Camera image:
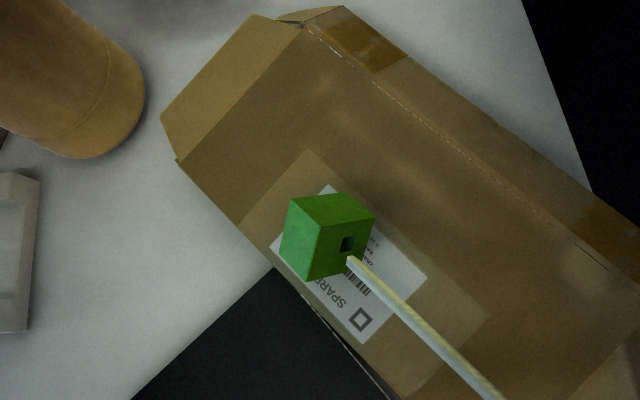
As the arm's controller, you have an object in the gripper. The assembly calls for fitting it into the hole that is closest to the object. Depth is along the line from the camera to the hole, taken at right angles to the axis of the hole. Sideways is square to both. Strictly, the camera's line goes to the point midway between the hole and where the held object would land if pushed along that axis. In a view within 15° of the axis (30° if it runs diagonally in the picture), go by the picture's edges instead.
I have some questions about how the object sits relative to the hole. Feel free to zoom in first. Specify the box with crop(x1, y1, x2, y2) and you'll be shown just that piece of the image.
crop(290, 190, 390, 290)
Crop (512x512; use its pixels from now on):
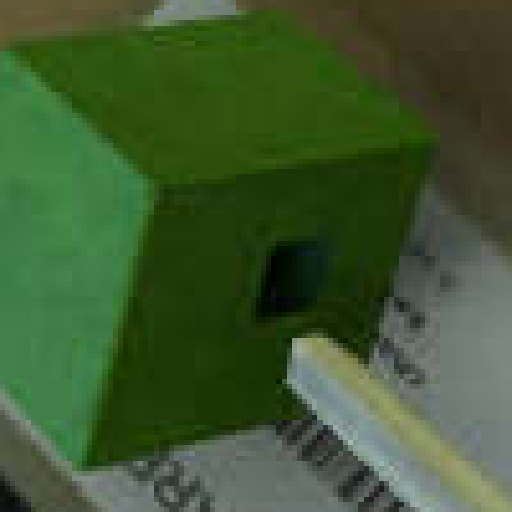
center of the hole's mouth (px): (294, 276)
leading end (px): (303, 357)
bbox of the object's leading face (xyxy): [283, 331, 321, 383]
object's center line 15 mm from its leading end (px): (402, 452)
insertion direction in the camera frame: [-0.56, -0.49, 0.67]
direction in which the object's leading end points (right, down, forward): [-0.50, -0.43, 0.75]
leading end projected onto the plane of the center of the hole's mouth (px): (249, 306)
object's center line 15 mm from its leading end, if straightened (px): (412, 459)
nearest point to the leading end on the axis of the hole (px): (350, 327)
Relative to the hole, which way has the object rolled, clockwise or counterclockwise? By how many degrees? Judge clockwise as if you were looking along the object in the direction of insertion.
Unclear from this view: somewhere between 27 degrees clockwise and 9 degrees counterclockwise. A closer look or another angle would help.
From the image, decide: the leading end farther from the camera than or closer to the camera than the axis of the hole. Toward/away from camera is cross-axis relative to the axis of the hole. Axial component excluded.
closer
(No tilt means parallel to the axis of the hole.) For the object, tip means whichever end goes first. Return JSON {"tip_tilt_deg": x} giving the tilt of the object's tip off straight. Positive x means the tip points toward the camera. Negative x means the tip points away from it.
{"tip_tilt_deg": -7}
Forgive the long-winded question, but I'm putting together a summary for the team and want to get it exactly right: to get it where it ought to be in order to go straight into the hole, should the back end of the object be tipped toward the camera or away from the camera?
Away
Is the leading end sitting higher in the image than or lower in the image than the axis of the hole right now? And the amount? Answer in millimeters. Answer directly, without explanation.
lower, 4.7 mm
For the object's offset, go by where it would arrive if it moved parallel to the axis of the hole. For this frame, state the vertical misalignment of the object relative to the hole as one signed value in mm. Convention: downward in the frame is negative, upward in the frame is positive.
-4.7 mm
